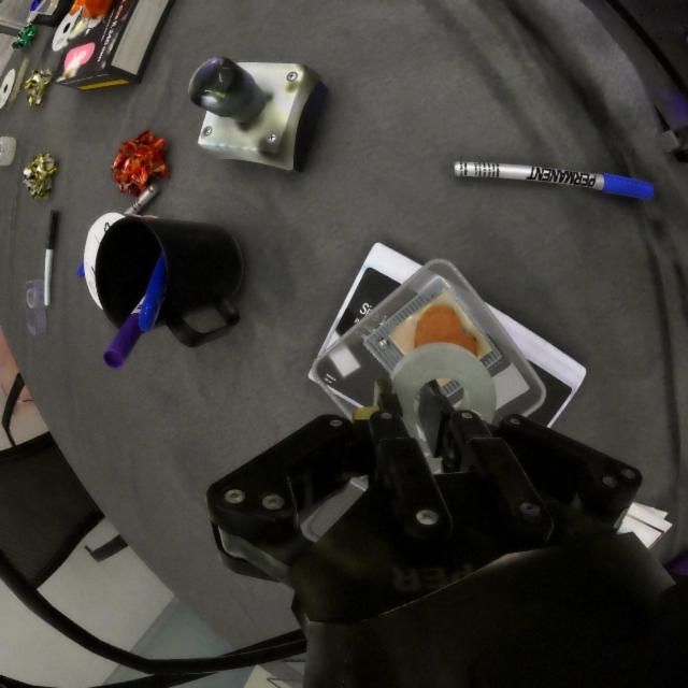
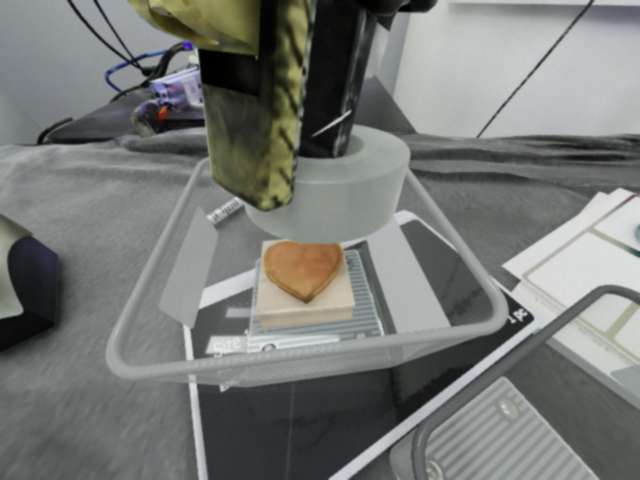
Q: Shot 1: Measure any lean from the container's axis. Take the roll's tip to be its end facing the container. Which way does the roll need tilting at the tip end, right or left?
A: Right
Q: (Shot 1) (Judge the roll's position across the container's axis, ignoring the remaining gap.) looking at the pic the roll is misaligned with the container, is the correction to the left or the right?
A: to the left
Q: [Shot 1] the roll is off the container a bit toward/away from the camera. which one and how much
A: away, 2.5 mm
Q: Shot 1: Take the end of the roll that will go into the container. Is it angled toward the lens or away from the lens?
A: Away from the lens
